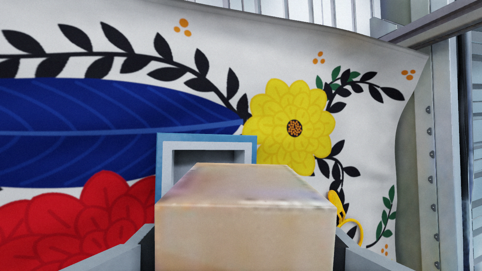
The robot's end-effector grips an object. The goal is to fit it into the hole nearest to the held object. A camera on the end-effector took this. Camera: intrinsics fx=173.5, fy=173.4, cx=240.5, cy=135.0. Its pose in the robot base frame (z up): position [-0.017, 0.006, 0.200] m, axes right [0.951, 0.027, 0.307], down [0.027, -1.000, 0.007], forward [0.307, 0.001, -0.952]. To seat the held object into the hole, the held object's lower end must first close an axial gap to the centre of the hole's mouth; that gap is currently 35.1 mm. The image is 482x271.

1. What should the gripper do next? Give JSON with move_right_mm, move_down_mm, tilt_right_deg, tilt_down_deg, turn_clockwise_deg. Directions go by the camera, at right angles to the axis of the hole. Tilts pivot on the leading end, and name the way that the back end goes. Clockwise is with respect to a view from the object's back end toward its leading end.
{"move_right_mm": -15.6, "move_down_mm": -5.5, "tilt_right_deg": 17, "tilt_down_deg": -4, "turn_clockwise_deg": 1}
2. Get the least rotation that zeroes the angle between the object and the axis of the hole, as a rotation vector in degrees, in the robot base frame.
[-4, 16, 0]
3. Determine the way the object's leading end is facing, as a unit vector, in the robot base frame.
[0.28, 0.08, -0.96]
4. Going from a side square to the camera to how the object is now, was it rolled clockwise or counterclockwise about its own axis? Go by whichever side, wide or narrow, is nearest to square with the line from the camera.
Clockwise
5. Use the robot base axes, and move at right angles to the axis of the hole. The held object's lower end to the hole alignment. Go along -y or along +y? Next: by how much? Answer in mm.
5.1 mm +y
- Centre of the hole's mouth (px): (209, 186)
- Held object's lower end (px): (240, 207)
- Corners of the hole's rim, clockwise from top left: (172, 149), (244, 149), (242, 217), (169, 227)
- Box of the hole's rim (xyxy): [169, 149, 244, 227]
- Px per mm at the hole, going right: 1.2
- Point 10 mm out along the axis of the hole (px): (211, 189)
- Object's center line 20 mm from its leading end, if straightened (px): (251, 221)
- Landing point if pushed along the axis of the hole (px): (228, 190)
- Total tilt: 17°
